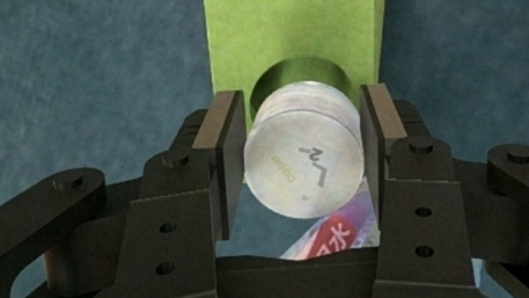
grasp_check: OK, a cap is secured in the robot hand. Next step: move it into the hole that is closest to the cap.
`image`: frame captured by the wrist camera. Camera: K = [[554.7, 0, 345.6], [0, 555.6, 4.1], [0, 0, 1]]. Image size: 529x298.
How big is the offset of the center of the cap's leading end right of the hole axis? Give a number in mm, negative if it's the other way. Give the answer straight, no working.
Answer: -0.6
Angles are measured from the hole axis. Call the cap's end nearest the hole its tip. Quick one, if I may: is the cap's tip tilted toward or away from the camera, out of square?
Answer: Away
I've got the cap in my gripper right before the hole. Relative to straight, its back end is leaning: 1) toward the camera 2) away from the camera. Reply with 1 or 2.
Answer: 1
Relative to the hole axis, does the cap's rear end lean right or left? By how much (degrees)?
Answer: 11 degrees left
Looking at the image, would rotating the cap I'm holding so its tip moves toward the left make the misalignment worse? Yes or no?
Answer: No
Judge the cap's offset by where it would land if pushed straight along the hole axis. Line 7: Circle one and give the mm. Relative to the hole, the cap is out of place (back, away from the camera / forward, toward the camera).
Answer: Back, away from the camera, 1.7 mm
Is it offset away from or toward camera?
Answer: Away
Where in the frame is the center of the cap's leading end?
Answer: (308, 130)
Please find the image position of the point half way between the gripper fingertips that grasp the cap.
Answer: (302, 129)
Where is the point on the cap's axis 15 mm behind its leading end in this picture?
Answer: (304, 155)
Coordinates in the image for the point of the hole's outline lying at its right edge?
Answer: (352, 87)
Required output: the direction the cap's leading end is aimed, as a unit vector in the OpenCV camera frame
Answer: [0.00, -0.24, 0.97]
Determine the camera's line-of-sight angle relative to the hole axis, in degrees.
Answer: 31
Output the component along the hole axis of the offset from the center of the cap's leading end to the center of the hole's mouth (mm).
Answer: 13.5
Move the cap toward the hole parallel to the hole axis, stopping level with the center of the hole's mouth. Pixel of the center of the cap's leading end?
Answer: (302, 108)
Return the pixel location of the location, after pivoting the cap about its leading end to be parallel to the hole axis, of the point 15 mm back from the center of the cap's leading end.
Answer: (316, 159)
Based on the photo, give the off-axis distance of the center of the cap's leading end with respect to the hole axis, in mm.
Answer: 1.8
